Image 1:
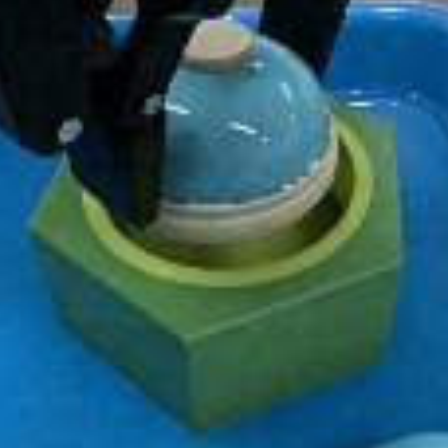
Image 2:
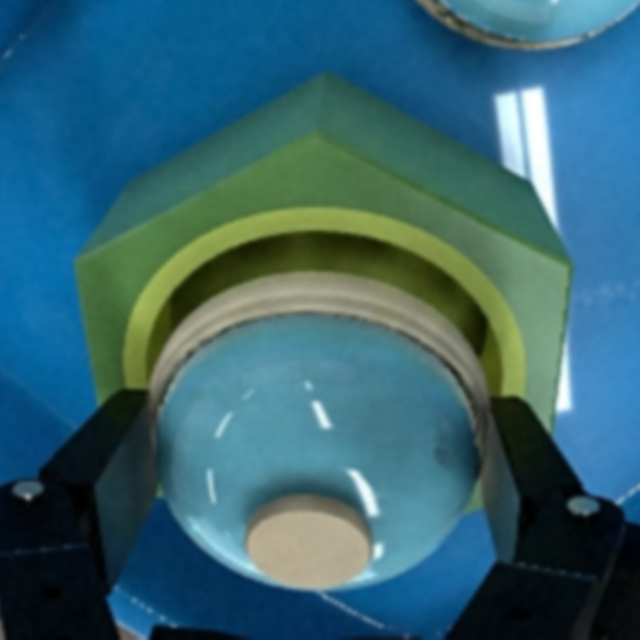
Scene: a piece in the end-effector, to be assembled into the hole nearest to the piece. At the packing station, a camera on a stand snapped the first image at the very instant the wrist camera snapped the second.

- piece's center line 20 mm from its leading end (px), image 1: (215, 99)
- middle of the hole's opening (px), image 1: (228, 168)
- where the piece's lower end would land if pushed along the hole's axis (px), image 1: (218, 161)
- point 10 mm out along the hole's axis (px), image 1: (227, 141)
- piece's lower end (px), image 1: (217, 156)
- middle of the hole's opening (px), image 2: (322, 389)

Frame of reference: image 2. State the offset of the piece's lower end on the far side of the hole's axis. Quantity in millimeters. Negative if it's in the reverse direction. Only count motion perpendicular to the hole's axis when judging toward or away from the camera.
4.5
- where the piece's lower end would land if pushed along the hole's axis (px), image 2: (320, 407)
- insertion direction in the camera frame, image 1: [-0.01, 0.79, 0.61]

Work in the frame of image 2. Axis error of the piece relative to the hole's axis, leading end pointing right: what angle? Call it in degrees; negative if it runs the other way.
0
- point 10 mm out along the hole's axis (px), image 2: (320, 420)
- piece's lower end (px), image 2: (320, 412)
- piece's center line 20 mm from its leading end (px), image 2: (314, 478)

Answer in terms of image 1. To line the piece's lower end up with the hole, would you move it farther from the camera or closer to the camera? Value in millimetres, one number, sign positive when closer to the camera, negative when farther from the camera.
3.4

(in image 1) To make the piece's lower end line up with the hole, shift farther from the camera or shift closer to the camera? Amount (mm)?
3.4 mm closer
